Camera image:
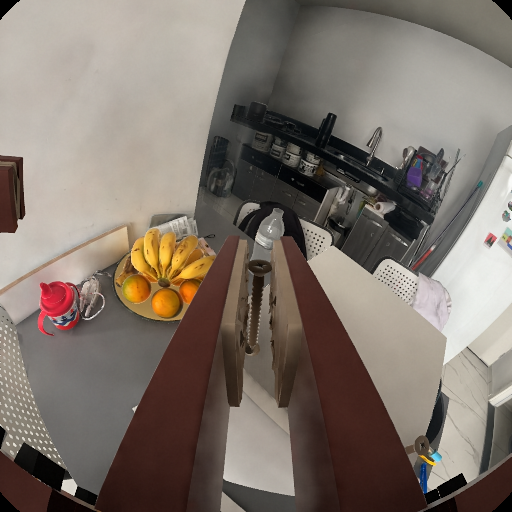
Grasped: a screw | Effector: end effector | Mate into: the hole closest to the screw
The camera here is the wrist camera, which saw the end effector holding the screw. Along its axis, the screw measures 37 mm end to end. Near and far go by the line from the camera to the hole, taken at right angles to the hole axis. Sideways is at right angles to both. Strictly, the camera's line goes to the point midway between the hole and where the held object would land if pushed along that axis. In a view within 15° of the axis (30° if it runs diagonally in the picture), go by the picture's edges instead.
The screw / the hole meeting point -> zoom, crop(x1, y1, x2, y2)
crop(190, 270, 300, 380)
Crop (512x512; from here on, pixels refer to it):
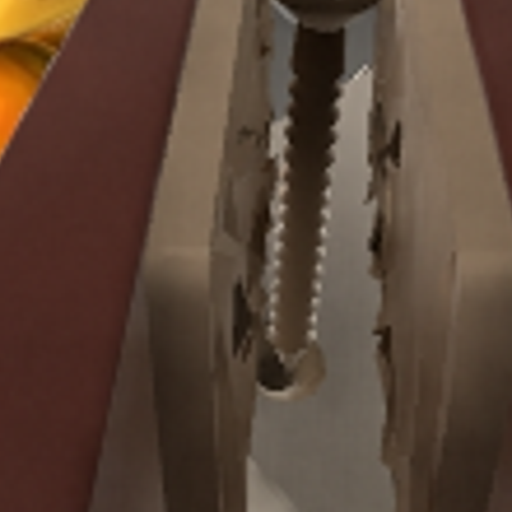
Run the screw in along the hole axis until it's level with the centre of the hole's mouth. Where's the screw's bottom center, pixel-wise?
[281, 386]
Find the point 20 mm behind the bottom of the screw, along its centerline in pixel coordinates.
[305, 187]
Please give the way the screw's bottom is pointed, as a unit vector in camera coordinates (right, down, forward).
[-0.07, 0.89, 0.46]
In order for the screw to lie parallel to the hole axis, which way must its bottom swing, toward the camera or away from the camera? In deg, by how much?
7 degrees away
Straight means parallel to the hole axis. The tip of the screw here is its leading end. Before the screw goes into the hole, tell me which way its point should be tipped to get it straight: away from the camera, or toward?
Away
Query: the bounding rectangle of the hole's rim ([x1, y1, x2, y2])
[242, 328, 318, 395]
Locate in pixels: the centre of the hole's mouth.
[281, 361]
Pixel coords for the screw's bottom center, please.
[287, 375]
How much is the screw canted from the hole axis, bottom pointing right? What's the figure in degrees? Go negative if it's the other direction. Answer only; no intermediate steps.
14
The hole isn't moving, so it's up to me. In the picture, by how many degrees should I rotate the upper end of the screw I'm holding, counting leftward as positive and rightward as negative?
-14°
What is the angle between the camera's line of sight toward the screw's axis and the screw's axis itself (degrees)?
40
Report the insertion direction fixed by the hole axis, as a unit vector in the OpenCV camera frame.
[-0.26, 0.75, 0.60]
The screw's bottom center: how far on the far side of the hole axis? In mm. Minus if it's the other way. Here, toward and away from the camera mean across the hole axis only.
-2
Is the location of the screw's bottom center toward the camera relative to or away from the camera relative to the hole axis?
Toward
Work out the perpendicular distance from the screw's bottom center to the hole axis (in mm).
2
